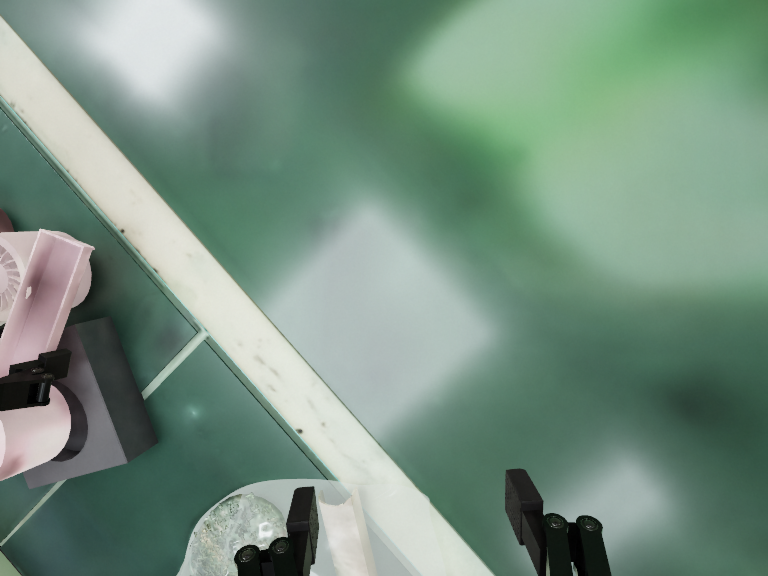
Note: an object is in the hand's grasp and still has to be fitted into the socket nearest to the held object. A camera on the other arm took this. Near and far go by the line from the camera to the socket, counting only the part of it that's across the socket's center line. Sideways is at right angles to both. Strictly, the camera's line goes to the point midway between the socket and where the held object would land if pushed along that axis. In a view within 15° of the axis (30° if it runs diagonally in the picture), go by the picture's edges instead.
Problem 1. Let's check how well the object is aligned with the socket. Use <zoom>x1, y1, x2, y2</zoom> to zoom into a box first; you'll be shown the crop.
<zoom>0, 310, 170, 480</zoom>
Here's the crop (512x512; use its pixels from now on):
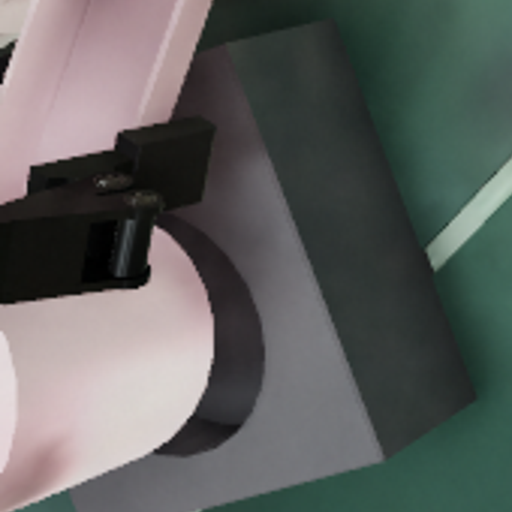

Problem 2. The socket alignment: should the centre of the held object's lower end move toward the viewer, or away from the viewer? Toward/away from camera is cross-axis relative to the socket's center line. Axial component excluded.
Toward

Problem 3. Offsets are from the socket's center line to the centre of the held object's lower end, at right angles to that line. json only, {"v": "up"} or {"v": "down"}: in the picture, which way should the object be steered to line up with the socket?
{"v": "down"}

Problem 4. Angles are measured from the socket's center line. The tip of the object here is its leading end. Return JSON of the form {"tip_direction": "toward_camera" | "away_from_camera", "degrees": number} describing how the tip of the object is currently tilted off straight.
{"tip_direction": "away_from_camera", "degrees": 7}

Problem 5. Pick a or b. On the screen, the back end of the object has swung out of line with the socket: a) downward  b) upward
b

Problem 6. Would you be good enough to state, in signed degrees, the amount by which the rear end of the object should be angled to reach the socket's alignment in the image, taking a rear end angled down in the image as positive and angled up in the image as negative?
+7°

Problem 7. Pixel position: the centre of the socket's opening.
(153, 333)

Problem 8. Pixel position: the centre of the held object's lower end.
(100, 336)

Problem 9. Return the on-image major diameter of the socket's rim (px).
263 px

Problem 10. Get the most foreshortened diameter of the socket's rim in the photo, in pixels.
205 px

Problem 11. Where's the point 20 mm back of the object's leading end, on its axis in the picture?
(18, 360)

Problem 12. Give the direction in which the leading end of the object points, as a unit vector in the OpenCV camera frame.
[0.13, 0.03, 0.99]

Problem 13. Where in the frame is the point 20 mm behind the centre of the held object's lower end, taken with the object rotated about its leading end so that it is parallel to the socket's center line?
(13, 373)

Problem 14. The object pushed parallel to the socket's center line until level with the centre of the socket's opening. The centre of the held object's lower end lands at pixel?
(133, 321)
